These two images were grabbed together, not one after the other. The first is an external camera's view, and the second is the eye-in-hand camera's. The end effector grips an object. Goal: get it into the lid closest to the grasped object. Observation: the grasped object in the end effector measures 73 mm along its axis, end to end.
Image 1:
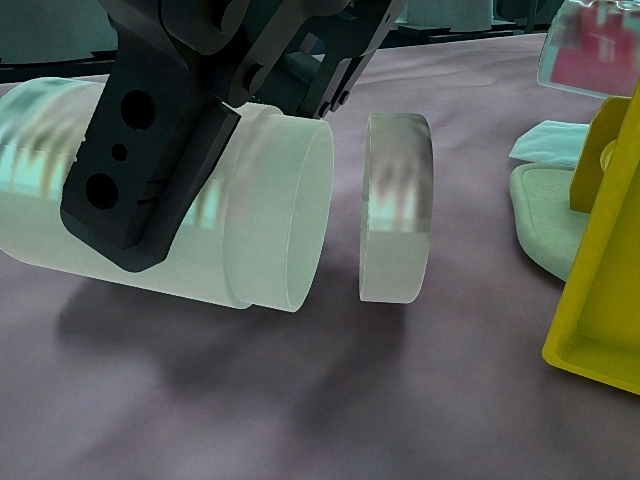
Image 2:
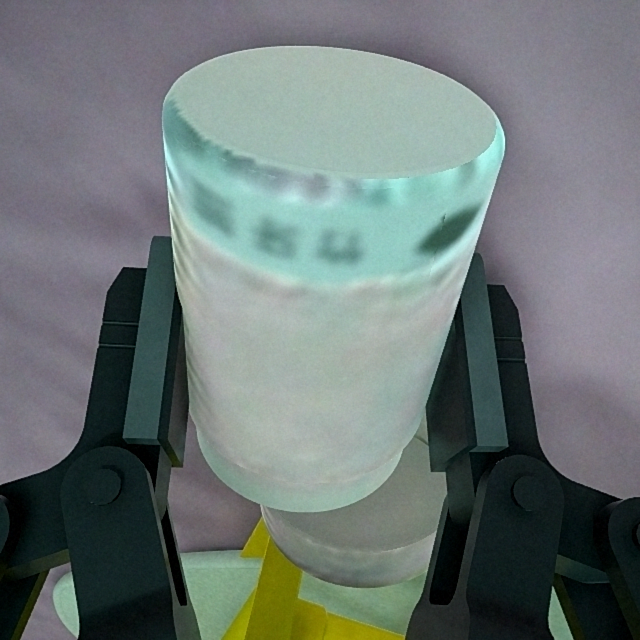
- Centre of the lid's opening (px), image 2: (361, 458)
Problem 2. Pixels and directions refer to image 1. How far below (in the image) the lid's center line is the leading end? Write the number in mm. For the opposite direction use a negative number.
3.2
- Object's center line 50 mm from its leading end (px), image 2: (322, 232)
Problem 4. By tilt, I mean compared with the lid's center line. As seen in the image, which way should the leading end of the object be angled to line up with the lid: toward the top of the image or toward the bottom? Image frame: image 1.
top
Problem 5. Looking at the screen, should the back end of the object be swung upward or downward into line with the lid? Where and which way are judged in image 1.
downward
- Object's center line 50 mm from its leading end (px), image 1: (128, 186)
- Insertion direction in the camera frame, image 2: [0.04, 0.81, 0.59]
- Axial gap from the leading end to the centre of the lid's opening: 12.8 mm
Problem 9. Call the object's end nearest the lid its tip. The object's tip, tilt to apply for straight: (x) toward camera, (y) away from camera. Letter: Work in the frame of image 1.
y
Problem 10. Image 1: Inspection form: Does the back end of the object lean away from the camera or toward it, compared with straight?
The back end leans 6° away from the camera.
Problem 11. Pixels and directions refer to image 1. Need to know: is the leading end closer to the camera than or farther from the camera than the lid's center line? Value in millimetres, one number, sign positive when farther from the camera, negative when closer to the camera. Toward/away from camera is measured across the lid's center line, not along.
-12.9
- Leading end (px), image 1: (313, 218)
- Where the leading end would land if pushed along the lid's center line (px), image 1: (365, 220)
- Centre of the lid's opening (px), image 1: (364, 208)
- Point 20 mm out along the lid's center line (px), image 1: (291, 205)
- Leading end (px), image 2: (301, 419)
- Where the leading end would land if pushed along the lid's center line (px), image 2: (305, 458)
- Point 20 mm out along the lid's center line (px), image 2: (361, 395)
